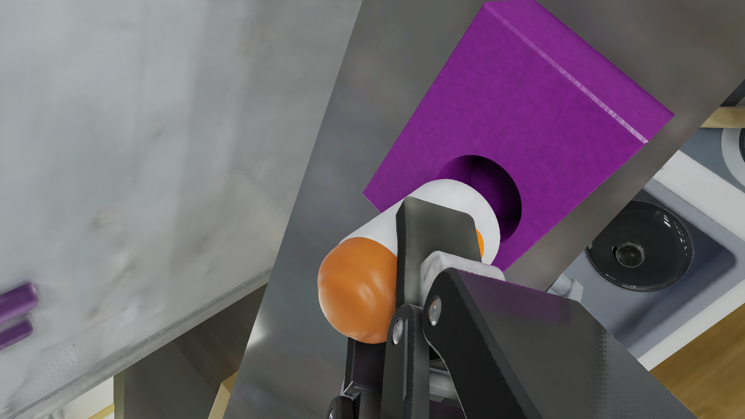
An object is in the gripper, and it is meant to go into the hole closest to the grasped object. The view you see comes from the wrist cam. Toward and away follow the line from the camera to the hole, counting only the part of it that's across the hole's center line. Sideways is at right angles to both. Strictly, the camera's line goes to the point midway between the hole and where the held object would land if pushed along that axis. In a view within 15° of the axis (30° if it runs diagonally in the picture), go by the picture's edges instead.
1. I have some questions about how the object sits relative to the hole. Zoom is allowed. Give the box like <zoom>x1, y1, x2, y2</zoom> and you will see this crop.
<zoom>310, 0, 660, 350</zoom>
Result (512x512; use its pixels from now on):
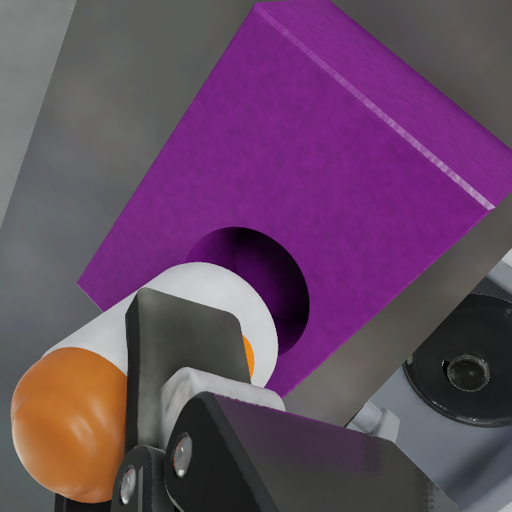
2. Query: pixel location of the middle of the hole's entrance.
(241, 295)
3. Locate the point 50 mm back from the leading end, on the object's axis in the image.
(77, 428)
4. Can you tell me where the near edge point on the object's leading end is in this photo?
(263, 295)
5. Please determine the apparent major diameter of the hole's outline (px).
142 px
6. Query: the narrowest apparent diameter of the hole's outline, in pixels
118 px
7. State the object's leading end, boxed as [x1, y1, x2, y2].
[153, 261, 279, 395]
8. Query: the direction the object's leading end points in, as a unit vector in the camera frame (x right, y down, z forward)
[0.61, -0.34, 0.71]
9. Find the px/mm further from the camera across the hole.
3.3
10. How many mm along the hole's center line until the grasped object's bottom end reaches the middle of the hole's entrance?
19.1 mm
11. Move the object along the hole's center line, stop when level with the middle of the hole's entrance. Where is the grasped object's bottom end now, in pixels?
(250, 303)
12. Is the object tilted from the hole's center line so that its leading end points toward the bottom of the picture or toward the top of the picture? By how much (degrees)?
up, 0.8 degrees
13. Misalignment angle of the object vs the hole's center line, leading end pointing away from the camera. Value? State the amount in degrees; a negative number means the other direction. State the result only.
0.0
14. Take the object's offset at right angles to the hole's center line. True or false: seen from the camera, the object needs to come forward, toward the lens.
False
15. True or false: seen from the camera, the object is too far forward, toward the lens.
True
